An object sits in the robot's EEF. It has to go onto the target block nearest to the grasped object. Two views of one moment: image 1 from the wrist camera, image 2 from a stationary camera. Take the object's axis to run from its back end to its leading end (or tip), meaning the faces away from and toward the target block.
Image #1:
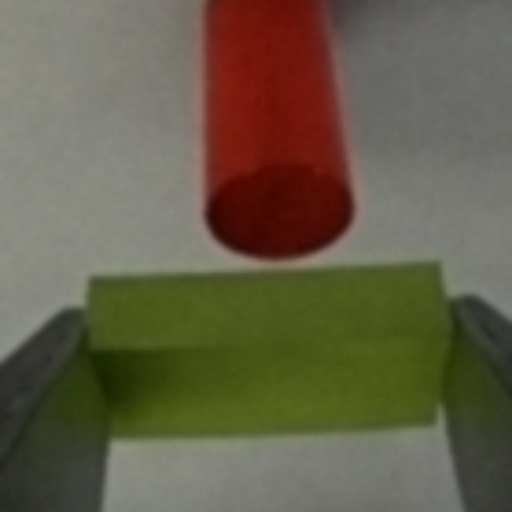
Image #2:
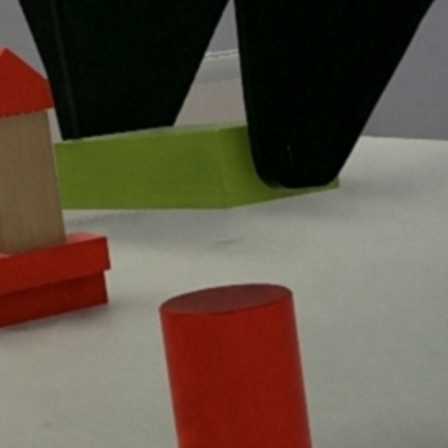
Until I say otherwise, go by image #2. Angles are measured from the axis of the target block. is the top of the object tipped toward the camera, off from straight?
no

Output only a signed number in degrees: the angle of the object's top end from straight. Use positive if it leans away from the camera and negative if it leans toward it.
3

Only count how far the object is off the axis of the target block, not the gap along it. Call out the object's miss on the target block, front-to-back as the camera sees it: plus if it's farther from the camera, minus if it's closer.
+1.3 mm

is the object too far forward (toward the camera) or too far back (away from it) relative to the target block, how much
too far back, 1.3 mm

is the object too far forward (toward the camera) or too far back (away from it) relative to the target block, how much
too far back, 1.3 mm

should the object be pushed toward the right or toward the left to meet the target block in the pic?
toward the right

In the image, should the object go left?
No
